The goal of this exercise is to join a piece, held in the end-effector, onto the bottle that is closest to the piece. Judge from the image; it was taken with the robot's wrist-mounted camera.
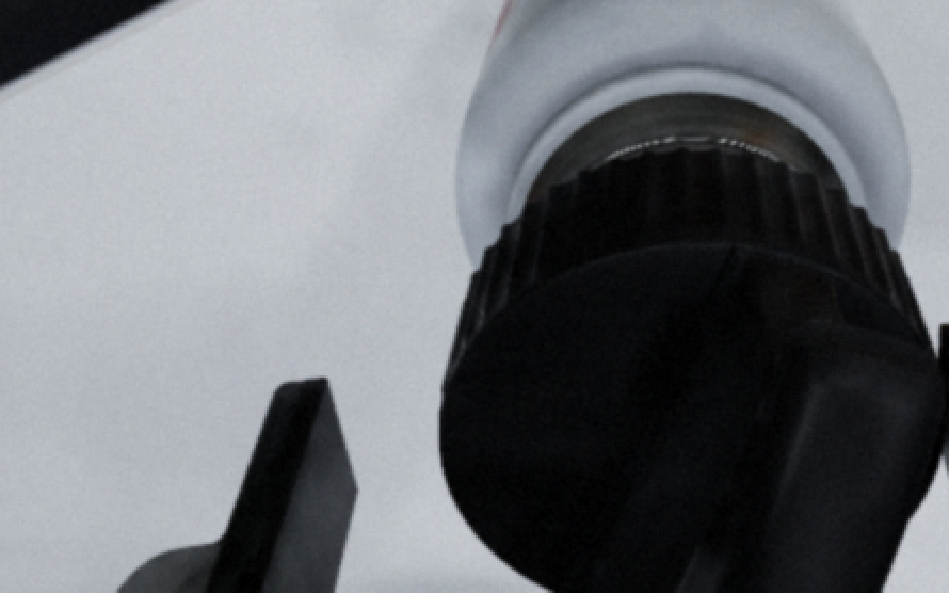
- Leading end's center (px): (690, 338)
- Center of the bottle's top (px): (690, 287)
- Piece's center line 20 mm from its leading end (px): (695, 433)
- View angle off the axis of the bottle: 31°
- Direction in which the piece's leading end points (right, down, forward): [-0.06, -0.48, 0.88]
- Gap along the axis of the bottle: 25.3 mm
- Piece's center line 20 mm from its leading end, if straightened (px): (694, 419)
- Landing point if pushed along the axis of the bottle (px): (685, 255)
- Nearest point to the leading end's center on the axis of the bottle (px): (695, 373)
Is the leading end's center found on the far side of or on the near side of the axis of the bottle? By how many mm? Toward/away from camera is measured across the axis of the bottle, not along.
6.4 mm to the near side
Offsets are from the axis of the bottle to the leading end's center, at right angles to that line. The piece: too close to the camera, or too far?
Too close
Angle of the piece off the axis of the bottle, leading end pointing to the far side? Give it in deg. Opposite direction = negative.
-7
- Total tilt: 7°
